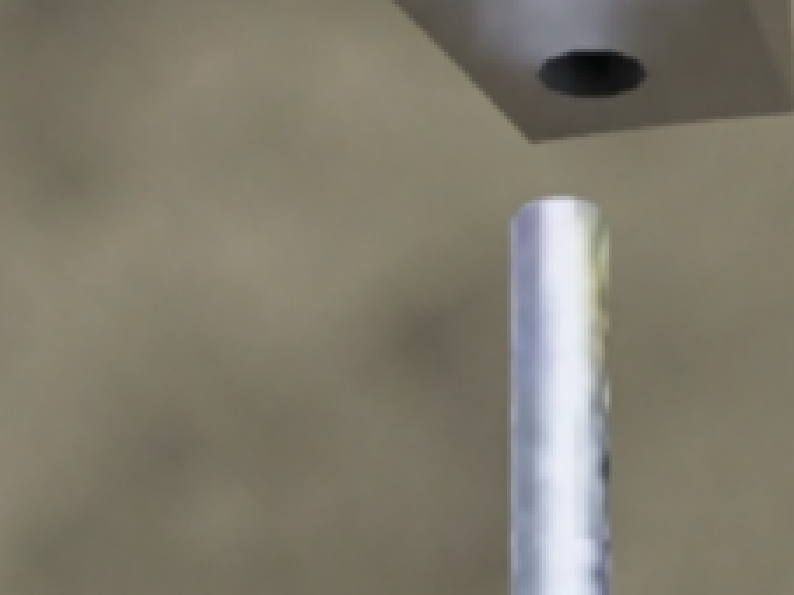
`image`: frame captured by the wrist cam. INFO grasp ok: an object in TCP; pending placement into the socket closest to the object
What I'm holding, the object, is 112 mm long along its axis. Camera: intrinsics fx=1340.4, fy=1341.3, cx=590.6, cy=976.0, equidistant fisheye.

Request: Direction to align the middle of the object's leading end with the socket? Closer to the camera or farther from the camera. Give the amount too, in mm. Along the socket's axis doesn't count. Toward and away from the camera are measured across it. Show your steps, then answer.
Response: Leading end at (558, 211), socket at (592, 74)
Gap along the axis ≈ 8.4 mm
Pushed straight in, it lands at (558, 100)
Its miss has a component of 25.9 px farther from the camera
Scale that way ≈ 6.6 px/mm
Offset = 25.9 / 6.6 = 3.9 mm
Answer: 3.9 mm closer
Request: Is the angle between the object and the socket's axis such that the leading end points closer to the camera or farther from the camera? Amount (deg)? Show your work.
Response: If it were straight, the object would be seen about 68° from end-on
It's seen about 69° from end-on
Its back end leans 69 - 68 = 1° farther from the camera, so its leading end points closer to the camera
Answer: 1 deg closer
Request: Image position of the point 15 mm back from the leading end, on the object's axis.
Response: (560, 428)
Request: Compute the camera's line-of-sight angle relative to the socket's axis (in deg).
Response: 62
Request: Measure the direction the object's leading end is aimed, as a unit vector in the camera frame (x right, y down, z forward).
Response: [-0.01, -0.98, -0.20]
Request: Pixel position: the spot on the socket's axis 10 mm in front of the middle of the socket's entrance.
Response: (594, 211)
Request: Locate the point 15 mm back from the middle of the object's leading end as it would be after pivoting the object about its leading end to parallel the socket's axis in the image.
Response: (560, 427)
